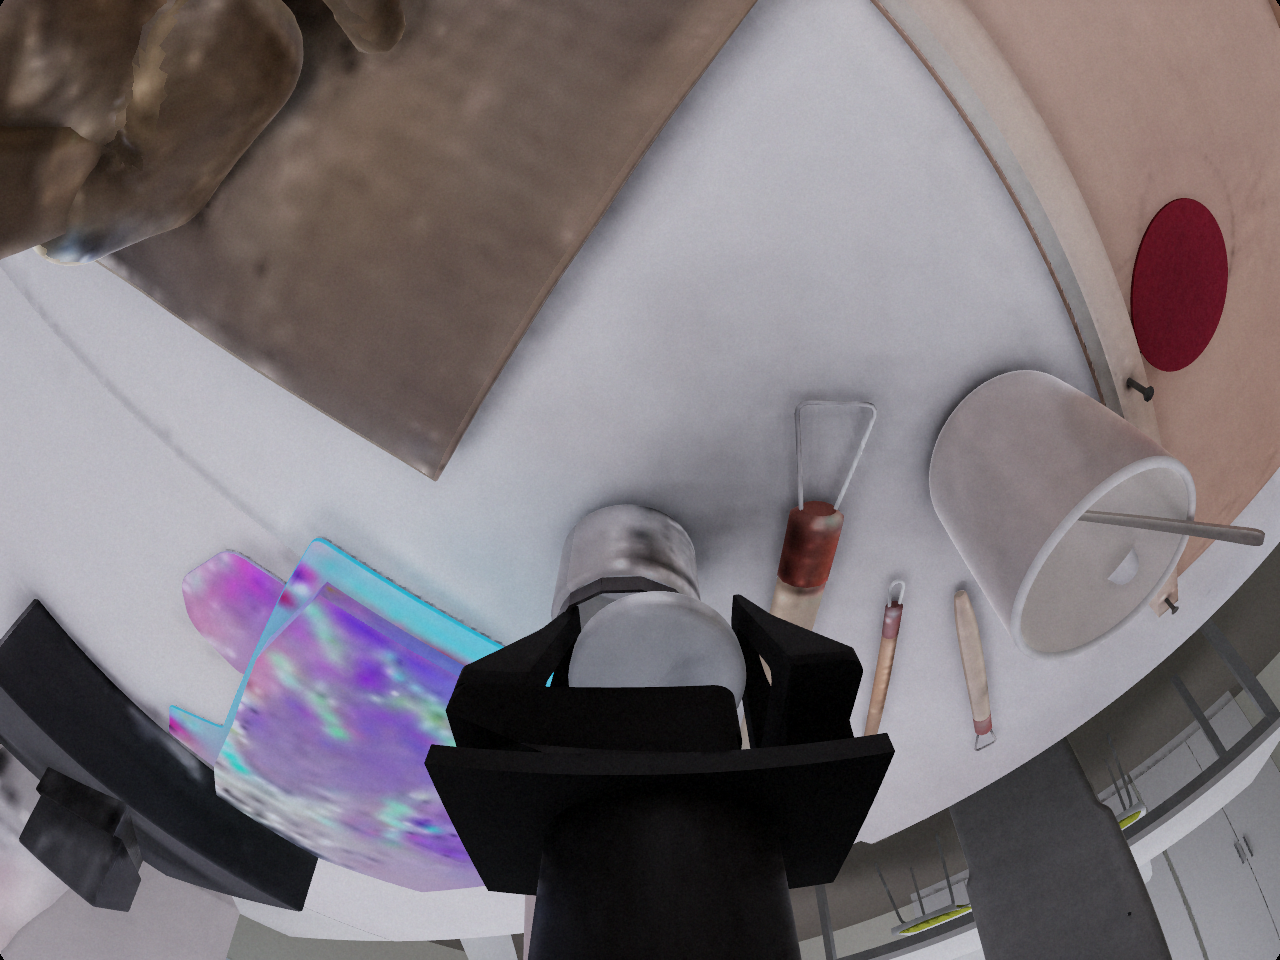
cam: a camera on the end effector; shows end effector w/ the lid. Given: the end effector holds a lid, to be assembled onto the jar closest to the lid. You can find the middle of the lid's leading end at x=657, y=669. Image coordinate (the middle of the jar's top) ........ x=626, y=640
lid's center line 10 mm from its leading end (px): x=657, y=684
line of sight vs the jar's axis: 48 degrees
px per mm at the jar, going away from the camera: 1.7
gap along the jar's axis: 16.8 mm
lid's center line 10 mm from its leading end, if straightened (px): x=657, y=692
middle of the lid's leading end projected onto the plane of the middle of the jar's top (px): x=656, y=635
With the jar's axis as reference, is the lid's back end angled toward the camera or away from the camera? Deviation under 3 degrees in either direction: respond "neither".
toward
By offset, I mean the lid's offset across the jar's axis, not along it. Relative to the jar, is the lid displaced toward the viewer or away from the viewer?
Toward the viewer
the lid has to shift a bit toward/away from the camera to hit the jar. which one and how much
away, 3.0 mm
